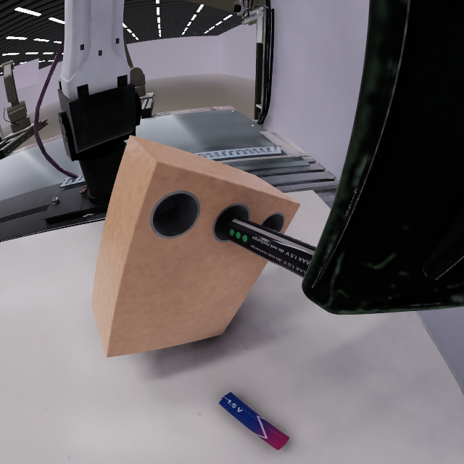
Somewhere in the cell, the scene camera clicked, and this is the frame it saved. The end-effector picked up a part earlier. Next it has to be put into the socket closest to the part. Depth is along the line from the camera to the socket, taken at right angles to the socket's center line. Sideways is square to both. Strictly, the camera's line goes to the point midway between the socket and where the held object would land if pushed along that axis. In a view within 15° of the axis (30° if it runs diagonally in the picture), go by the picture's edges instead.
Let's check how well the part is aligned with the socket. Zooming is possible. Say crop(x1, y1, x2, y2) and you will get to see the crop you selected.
crop(210, 170, 340, 300)
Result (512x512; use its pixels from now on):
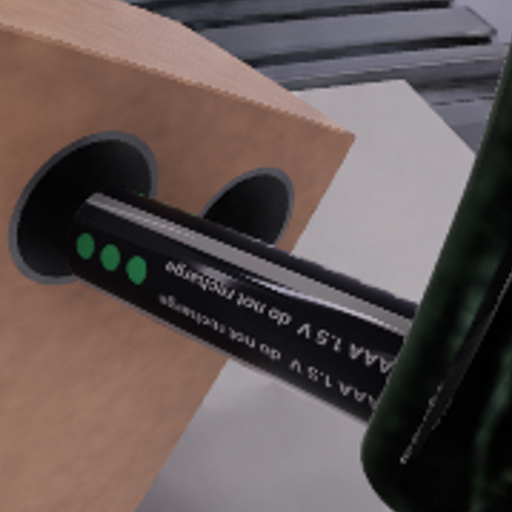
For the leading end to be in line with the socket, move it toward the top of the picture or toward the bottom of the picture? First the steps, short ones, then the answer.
Leading end at (102, 235), socket at (86, 211)
Gap along the axis ≈ 3.5 mm
Pushed straight in, it lands at (82, 216)
Its miss has a component of 6.8 px toward the bottom of the picture
Scale that way ≈ 9.94 px/mm
Offset = 6.8 / 9.94 = 0.7 mm
Answer: Up
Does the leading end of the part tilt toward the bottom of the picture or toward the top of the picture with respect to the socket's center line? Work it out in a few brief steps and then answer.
Leading end at (102, 235)
30 mm back along its center line: (352, 347)
If it were straight, that would be at (313, 432)
The difference has a component of 87.9 px toward the top of the picture
At about 12.57 px/mm, that's 87.9 / 12.57 = 7.0 mm
Its back end leans asin(7.0 / 30) = 13° that way, so its leading end points toward the bottom of the picture
Answer: Down
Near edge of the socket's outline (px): (45, 172)
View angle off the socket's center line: 49 degrees
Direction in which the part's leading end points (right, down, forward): [-0.64, -0.30, 0.71]
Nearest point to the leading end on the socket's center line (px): (106, 229)
